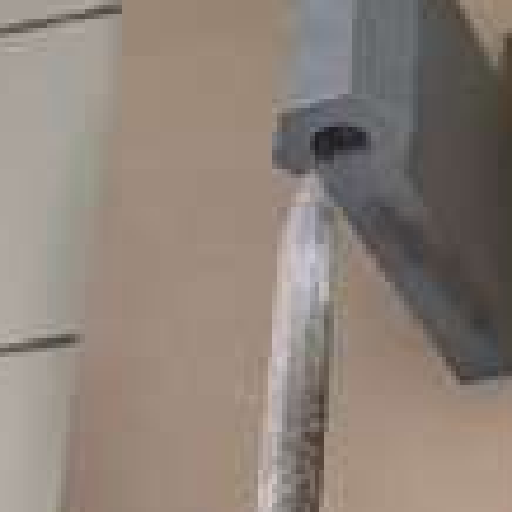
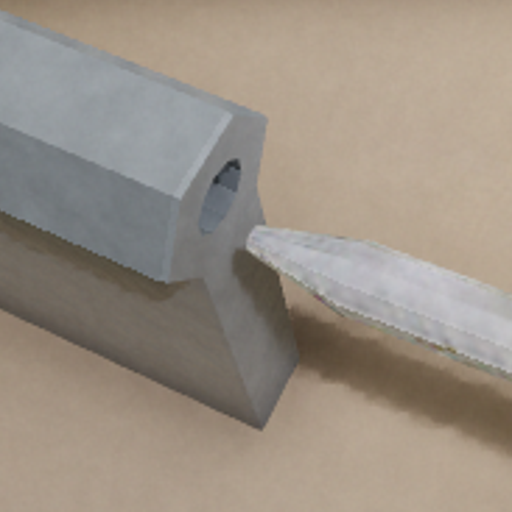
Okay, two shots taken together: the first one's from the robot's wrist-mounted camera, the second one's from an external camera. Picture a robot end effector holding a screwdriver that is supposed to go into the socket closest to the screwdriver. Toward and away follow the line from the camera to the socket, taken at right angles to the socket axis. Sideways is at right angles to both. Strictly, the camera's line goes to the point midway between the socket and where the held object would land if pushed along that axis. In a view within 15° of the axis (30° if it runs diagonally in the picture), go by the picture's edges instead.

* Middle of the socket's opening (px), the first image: [341, 145]
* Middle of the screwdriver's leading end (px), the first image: [314, 178]
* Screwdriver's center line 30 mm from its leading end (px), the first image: [296, 418]
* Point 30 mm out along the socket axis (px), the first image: [327, 390]
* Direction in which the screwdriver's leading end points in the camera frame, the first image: [0.06, -0.77, 0.64]
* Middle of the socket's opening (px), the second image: [220, 197]
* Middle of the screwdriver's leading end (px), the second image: [253, 238]
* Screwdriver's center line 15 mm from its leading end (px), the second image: [433, 307]
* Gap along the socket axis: 4 mm
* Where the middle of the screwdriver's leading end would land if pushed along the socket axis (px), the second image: [202, 217]
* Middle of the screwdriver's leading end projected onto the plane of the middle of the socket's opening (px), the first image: [316, 145]
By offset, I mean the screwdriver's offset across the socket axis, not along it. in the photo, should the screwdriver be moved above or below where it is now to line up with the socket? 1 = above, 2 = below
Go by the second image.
1
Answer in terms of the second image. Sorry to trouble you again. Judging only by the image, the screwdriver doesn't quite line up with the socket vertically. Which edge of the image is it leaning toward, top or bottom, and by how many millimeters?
Bottom, 2 mm
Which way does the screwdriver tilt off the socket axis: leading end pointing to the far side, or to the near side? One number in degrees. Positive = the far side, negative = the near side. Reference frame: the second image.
2
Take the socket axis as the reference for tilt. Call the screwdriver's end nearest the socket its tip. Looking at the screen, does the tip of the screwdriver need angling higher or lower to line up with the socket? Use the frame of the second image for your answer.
Higher
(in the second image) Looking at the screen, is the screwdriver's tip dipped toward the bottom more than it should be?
Yes
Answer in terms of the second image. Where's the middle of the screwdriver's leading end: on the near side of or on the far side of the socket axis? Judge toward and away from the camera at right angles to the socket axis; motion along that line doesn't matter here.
Near side
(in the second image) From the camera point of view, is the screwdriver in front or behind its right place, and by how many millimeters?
In front, 2 mm
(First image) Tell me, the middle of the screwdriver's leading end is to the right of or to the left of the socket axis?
Left
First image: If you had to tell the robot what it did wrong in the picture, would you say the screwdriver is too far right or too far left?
I'd say it's too far left.
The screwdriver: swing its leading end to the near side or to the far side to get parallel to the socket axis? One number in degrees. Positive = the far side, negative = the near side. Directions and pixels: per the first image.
-3
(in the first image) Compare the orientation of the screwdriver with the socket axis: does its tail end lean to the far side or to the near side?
Near side
